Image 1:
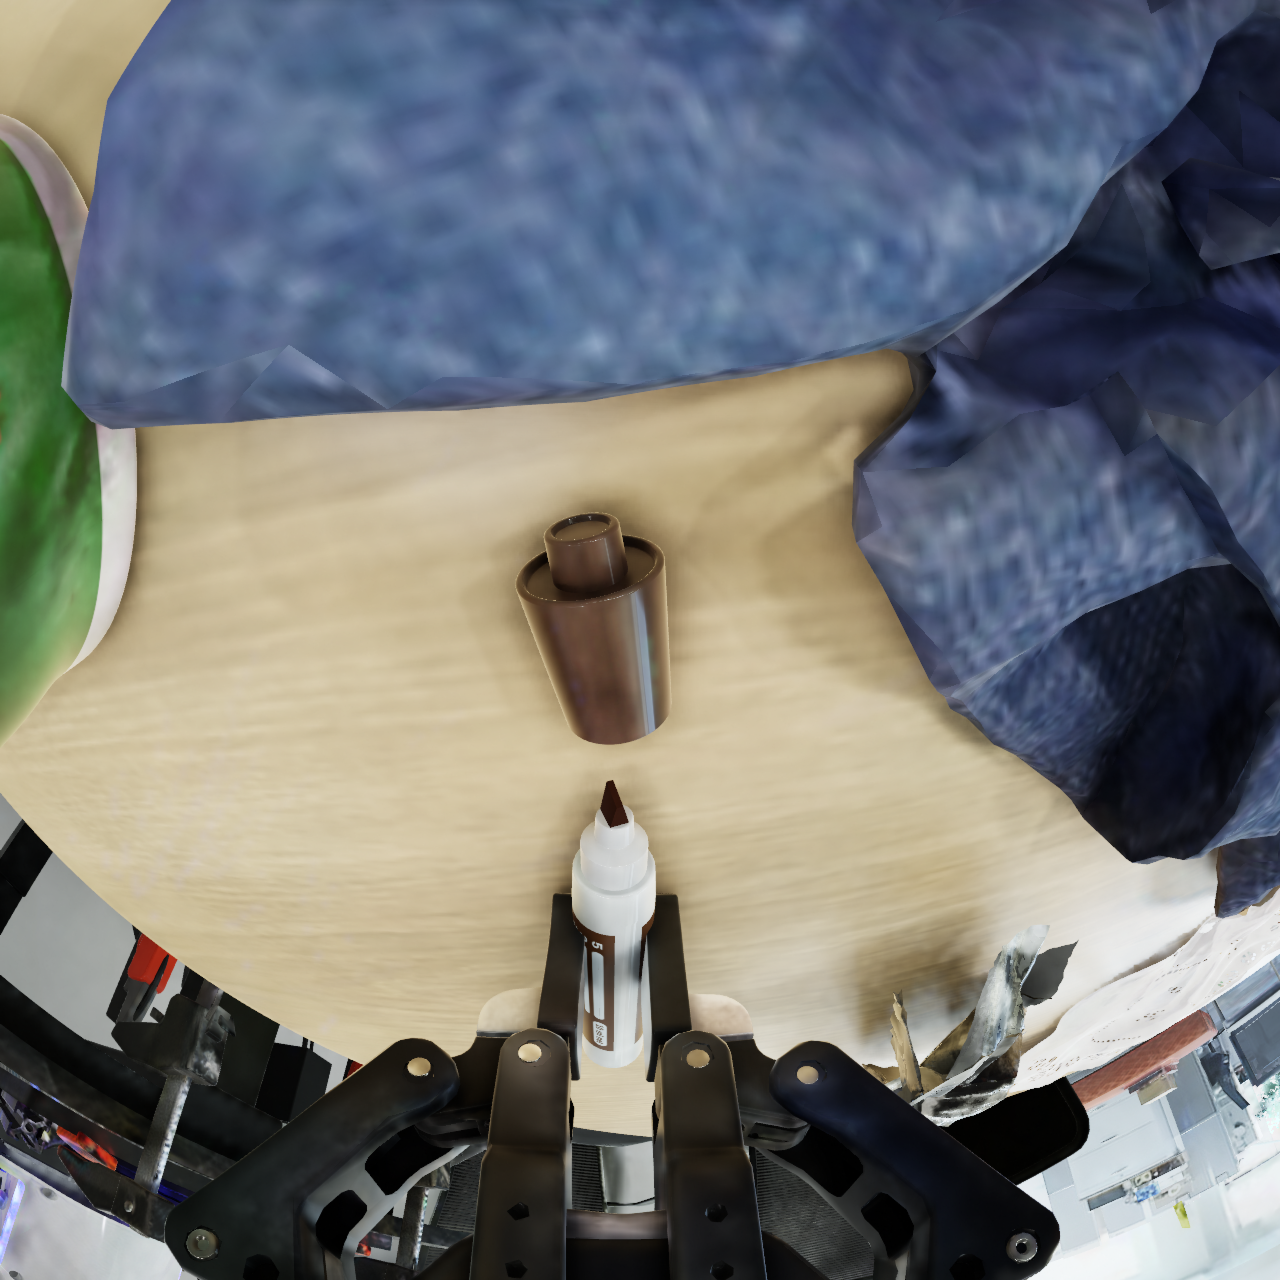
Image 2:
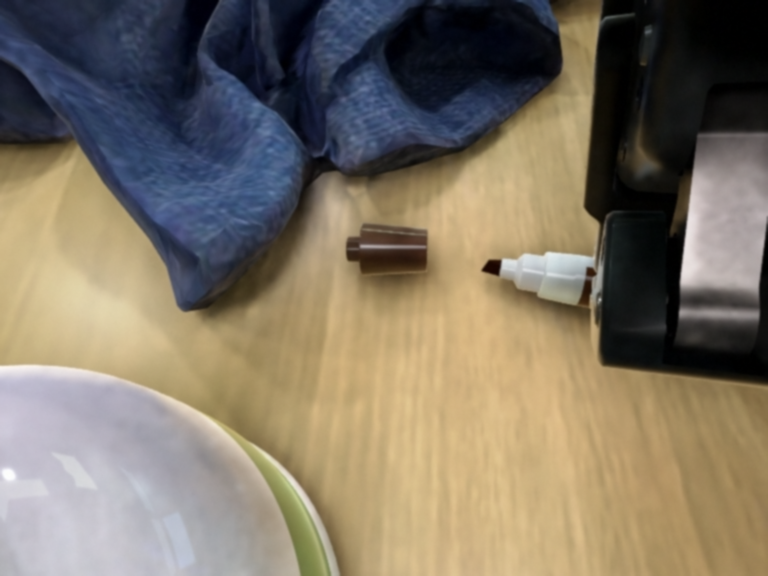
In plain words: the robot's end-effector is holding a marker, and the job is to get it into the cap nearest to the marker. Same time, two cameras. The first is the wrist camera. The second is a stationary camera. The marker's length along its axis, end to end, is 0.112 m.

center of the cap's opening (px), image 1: [618, 708]
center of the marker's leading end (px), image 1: [613, 787]
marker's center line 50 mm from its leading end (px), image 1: [612, 940]
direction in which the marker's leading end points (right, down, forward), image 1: [0.04, -0.85, -0.53]
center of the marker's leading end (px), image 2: [481, 266]
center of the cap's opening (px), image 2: [427, 250]
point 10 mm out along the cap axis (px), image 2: [455, 250]
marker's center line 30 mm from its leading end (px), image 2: [570, 280]
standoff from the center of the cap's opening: 19.5 mm
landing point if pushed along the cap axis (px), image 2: [426, 265]
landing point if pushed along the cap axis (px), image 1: [591, 698]
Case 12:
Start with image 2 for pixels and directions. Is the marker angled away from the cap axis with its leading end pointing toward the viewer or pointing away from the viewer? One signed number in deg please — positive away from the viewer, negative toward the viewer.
7
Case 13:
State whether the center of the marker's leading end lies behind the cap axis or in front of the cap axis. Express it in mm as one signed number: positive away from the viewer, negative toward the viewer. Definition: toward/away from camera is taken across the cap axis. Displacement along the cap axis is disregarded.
0.4
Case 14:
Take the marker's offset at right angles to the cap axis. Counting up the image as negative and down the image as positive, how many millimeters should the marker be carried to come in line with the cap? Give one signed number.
-5.2 mm
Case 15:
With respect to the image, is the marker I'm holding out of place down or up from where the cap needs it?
down
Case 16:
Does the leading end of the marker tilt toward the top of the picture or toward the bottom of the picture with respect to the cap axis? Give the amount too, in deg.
up, 8°
